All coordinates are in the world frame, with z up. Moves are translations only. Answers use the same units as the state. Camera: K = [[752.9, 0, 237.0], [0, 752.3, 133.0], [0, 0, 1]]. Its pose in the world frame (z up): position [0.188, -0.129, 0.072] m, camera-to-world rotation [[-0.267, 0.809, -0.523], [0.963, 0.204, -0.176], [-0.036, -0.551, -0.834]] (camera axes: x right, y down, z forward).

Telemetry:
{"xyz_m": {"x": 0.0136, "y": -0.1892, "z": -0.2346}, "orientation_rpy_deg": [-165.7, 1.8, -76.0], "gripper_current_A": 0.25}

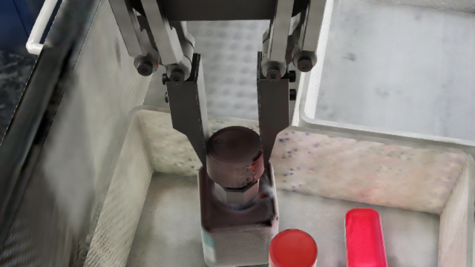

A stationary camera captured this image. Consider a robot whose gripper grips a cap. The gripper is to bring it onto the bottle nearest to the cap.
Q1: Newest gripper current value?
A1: 0.25 A
